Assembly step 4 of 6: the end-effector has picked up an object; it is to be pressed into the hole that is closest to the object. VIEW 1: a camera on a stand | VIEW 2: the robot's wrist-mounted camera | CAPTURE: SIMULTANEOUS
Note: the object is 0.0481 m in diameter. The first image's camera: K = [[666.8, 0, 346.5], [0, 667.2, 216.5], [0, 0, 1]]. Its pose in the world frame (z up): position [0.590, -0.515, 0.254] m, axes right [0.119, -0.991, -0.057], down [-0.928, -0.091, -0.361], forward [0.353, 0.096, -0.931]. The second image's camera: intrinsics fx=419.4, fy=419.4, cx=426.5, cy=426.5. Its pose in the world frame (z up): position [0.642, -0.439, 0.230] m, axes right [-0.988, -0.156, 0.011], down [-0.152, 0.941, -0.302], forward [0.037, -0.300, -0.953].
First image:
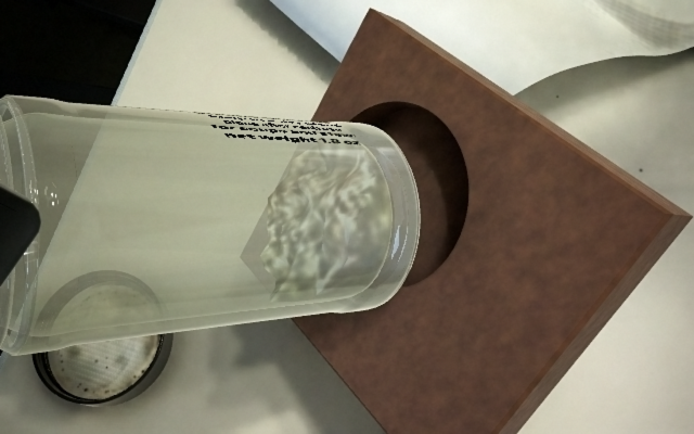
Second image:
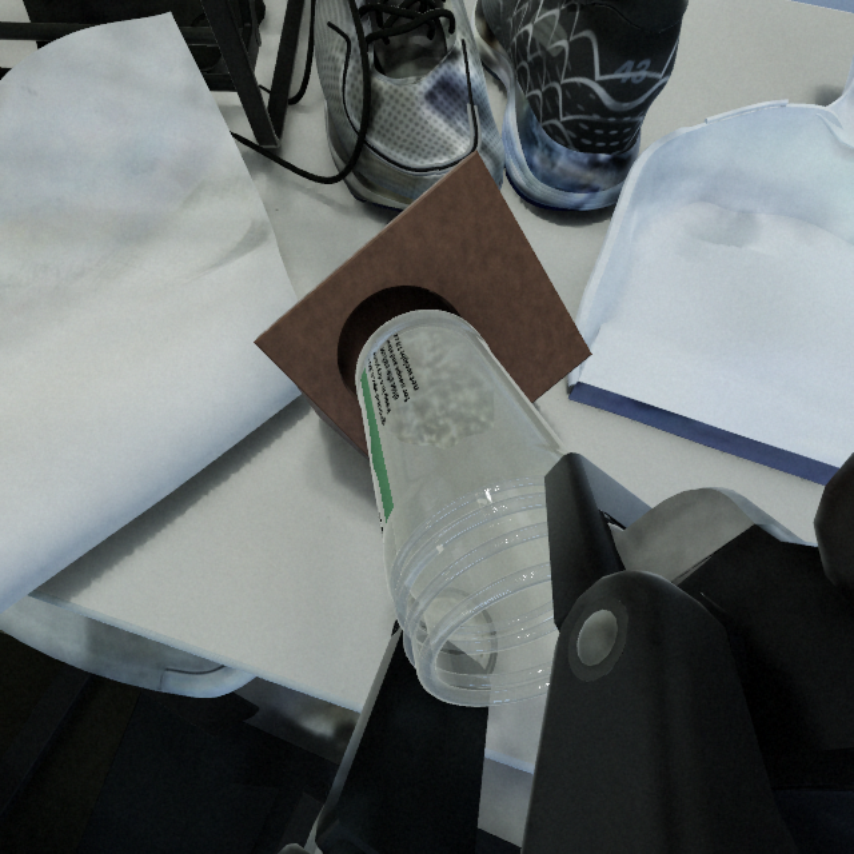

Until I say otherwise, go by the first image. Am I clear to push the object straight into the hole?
No. Swing the object's back end 3.7° up in the image and 13.3° towards the camera, pivoting on its leading end. Move the object 6.1 mm up in the image and 3.1 mm towards the camera. Then slide it straight in.
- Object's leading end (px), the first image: (360, 216)
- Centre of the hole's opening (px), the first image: (386, 195)
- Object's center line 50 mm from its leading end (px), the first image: (177, 221)
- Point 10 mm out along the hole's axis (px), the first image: (362, 193)
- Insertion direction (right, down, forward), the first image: [0.64, 0.03, 0.76]
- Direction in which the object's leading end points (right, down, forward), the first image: [0.81, -0.02, 0.59]
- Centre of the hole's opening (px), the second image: (406, 356)
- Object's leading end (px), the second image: (422, 373)
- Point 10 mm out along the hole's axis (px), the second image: (411, 362)
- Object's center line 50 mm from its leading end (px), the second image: (461, 461)
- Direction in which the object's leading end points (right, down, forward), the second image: [-0.21, -0.57, 0.80]
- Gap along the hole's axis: 6.3 mm
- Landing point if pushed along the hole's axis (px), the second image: (418, 369)
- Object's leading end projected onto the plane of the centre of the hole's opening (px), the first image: (375, 217)
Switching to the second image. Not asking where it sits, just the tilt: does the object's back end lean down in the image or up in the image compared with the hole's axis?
Down
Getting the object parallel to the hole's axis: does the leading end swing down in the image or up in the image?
Down
